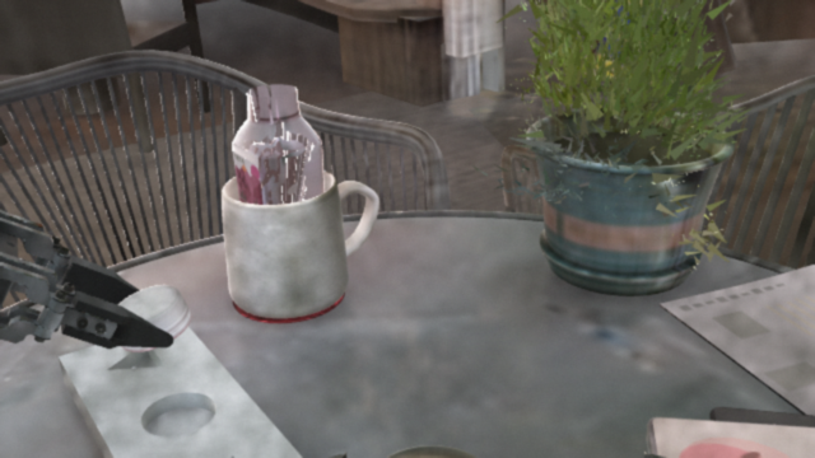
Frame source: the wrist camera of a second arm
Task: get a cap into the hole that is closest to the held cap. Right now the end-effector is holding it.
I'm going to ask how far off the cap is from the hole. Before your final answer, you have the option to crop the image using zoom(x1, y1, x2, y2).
zoom(50, 238, 270, 458)
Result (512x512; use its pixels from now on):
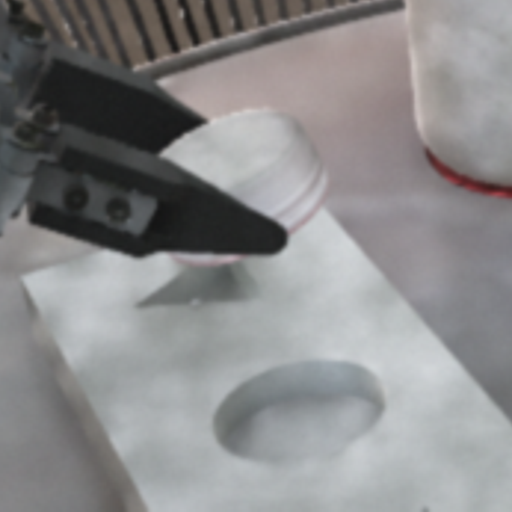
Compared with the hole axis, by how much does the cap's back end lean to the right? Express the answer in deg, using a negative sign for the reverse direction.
-13
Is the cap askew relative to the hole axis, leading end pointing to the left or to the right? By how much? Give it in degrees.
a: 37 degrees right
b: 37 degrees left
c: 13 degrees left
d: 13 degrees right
d
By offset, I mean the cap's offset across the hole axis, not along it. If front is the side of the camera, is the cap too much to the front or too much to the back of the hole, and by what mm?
Too much to the back, 12.1 mm.
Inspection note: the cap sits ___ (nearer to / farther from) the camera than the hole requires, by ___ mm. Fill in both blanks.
Farther from, 12.1 mm
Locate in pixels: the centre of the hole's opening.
(300, 409)
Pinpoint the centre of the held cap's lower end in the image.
(248, 213)
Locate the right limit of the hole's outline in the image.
(386, 390)
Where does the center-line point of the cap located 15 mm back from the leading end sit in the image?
(225, 164)
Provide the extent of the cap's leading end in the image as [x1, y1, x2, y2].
[165, 162, 330, 267]
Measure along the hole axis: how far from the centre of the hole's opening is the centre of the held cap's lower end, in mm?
52.5 mm
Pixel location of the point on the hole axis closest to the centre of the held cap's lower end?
(270, 233)
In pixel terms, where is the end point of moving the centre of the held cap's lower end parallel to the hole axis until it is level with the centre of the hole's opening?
(279, 386)
